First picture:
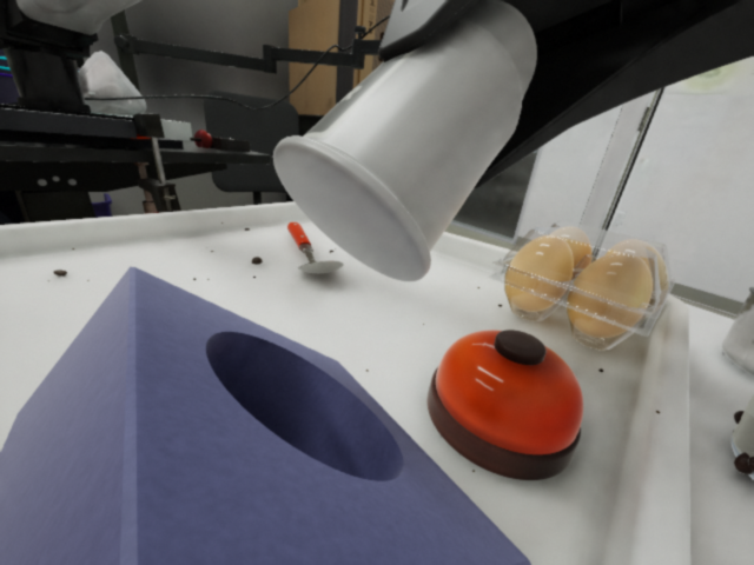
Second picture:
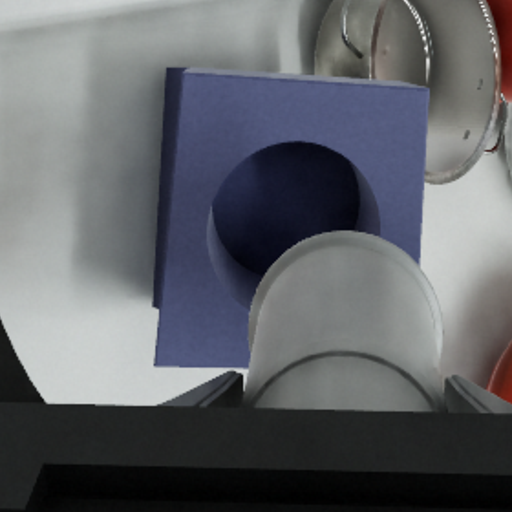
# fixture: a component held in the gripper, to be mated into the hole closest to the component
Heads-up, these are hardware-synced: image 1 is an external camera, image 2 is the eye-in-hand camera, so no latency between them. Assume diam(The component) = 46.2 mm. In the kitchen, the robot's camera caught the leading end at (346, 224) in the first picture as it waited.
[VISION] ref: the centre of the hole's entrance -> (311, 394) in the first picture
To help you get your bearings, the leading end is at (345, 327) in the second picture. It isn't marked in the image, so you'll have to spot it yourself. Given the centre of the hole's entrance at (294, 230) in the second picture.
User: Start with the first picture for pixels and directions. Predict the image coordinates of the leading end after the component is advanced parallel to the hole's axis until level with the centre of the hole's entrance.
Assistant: (256, 351)
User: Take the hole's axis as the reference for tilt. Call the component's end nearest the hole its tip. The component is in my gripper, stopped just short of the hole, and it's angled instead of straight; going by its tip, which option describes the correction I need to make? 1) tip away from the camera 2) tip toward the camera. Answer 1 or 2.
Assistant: 1
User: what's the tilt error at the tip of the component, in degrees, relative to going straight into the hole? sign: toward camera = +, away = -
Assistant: +9°
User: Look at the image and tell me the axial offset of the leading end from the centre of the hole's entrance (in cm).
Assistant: 3.74 cm
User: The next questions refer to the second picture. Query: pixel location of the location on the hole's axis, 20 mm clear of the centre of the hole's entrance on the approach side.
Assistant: (300, 249)
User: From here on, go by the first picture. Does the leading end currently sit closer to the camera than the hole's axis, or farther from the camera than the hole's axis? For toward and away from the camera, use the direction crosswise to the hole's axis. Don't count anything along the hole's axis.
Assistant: farther
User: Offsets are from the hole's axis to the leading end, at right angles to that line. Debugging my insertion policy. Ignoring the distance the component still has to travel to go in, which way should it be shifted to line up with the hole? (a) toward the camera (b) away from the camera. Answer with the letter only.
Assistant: a
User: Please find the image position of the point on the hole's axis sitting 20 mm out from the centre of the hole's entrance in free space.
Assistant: (361, 321)
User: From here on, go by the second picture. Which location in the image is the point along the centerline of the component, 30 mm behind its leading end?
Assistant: (344, 395)
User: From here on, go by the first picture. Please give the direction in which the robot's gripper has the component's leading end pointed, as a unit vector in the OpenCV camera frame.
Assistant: [-0.59, 0.77, -0.23]
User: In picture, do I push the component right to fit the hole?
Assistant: Yes
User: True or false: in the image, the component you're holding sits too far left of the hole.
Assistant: True
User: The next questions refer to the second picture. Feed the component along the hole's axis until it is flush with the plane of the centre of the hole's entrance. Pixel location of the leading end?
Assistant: (327, 278)
